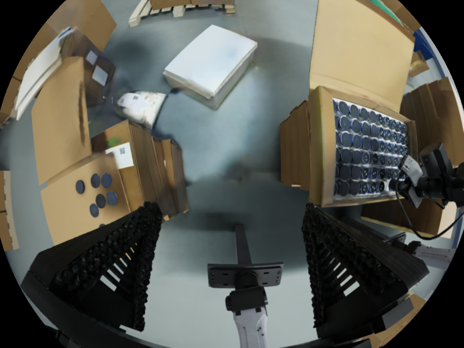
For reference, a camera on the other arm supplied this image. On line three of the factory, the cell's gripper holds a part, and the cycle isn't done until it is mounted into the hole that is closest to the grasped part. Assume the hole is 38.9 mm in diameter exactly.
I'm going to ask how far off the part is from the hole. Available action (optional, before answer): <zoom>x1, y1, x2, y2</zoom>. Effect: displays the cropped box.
<zoom>340, 140, 440, 240</zoom>
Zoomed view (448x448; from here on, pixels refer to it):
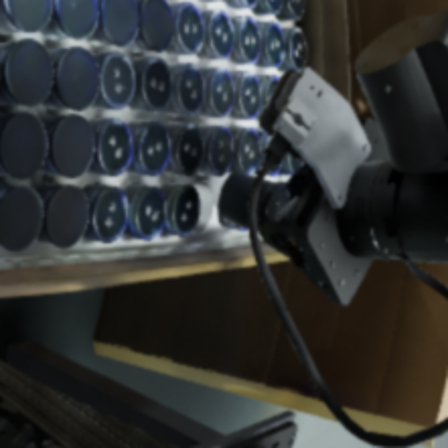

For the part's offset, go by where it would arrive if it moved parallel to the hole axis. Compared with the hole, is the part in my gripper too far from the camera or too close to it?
It's too far from the camera.

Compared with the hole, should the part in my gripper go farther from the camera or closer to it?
It should go closer to the camera.

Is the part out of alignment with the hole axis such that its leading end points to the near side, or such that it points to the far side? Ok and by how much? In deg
Far side, 1°

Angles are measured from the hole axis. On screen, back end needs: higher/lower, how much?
Higher, 6°

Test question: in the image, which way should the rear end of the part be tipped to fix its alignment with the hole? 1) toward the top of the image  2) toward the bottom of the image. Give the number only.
1

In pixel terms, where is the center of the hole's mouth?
(200, 206)

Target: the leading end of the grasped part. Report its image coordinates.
(231, 196)

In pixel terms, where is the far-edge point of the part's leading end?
(243, 198)

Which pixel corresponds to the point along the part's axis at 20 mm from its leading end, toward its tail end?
(249, 202)

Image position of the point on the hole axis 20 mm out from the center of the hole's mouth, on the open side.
(218, 209)

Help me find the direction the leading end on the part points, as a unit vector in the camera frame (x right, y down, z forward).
[0.02, -0.17, 0.99]

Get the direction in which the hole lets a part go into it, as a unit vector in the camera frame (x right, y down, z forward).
[-0.01, -0.07, 1.00]

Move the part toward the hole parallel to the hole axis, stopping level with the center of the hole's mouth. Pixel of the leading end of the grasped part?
(208, 192)

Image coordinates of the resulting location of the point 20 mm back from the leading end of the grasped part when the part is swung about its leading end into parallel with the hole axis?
(250, 199)

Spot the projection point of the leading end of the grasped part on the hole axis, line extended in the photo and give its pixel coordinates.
(223, 210)
